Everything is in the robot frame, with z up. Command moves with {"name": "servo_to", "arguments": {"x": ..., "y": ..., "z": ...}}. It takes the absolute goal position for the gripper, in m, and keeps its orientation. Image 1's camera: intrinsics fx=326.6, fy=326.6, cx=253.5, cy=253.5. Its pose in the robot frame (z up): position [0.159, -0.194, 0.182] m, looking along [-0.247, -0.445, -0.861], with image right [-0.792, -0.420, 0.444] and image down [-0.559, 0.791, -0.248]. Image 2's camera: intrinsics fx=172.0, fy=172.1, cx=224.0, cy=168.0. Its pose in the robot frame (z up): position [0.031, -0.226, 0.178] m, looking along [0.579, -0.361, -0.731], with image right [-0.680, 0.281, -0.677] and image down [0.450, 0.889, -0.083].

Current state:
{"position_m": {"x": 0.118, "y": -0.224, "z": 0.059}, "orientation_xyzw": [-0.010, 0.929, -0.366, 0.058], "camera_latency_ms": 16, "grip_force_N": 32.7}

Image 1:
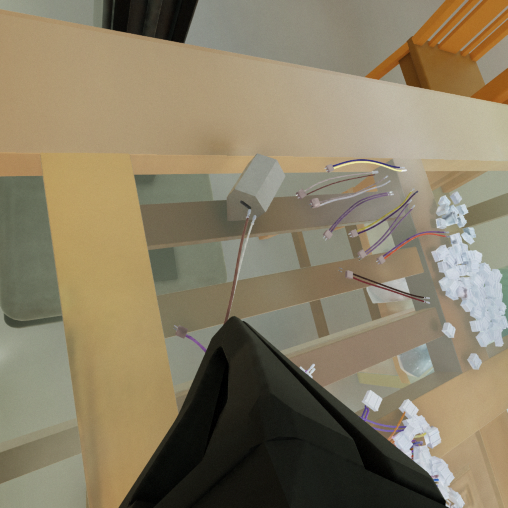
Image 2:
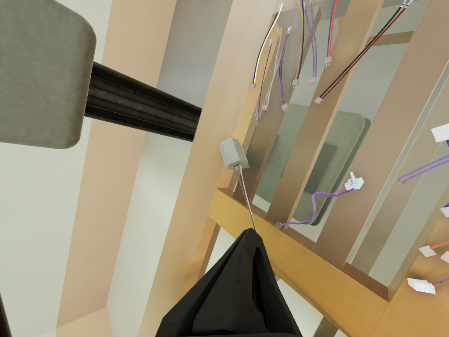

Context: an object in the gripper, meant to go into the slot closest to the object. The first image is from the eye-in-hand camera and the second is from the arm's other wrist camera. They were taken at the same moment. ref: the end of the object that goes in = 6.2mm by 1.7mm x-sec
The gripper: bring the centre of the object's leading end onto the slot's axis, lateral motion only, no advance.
{"name": "servo_to", "arguments": {"x": 0.123, "y": -0.224, "z": 0.055}}

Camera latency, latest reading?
16 ms
